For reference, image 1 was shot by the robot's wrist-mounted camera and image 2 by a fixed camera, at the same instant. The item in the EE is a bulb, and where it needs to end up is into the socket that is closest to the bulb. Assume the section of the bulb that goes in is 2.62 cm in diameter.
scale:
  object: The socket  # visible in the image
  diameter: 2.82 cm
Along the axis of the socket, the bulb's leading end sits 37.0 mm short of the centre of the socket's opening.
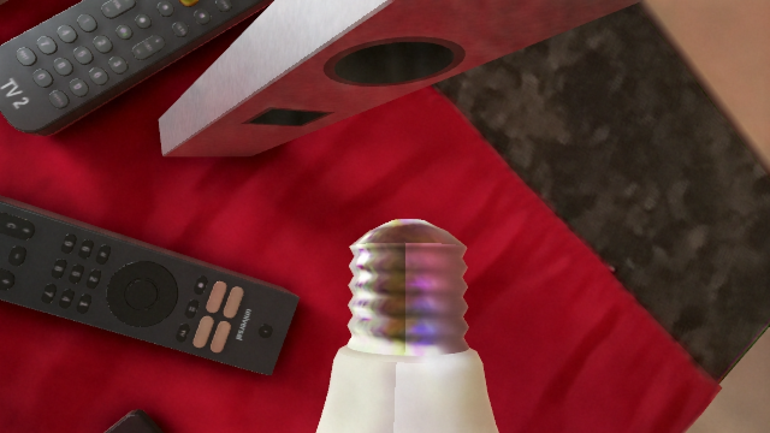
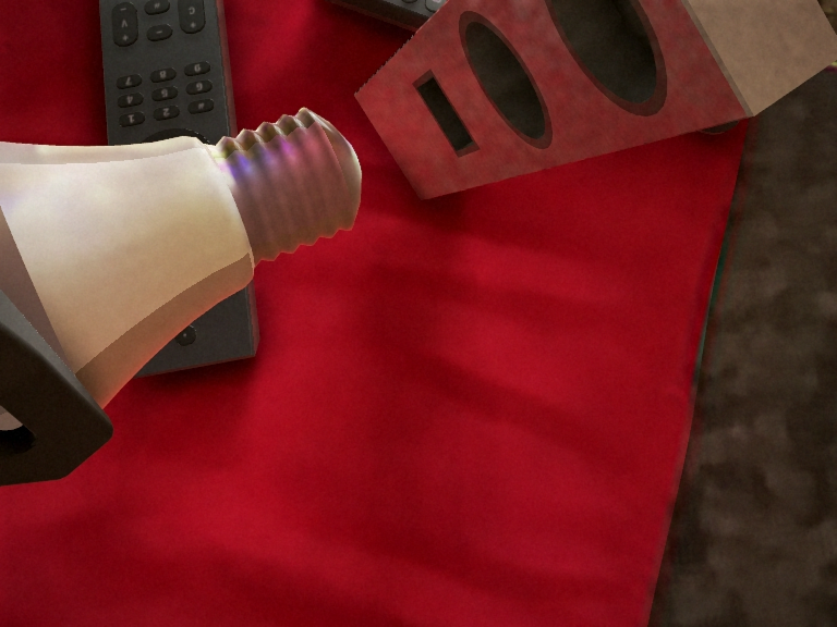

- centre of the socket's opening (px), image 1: (394, 65)
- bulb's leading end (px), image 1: (408, 221)
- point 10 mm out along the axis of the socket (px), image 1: (398, 107)
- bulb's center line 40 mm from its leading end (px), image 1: (407, 407)
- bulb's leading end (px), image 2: (352, 159)
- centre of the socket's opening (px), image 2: (504, 81)
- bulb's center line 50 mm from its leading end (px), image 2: (117, 249)
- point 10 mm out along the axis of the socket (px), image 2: (466, 106)
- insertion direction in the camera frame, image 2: [0.82, -0.56, 0.14]
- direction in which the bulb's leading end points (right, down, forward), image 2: [0.89, -0.38, 0.24]
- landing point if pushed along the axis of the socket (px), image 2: (500, 64)
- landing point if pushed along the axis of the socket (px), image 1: (392, 58)
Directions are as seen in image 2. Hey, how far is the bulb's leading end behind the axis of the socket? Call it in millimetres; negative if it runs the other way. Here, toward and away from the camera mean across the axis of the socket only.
-3.5
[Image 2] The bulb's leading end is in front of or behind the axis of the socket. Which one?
in front
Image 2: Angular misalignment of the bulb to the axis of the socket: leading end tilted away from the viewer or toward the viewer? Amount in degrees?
away, 4°
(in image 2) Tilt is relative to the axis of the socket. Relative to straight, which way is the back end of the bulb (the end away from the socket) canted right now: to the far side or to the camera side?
Camera side
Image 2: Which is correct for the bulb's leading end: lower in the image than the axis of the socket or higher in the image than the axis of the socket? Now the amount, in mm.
higher, 3.5 mm
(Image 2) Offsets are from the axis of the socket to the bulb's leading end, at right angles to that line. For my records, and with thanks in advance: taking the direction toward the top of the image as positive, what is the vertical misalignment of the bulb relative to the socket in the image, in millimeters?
+3.5 mm
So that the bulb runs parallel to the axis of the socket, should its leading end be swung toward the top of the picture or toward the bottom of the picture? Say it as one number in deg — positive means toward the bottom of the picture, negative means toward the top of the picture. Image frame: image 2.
-11
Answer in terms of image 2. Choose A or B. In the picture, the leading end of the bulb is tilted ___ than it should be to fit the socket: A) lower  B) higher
A
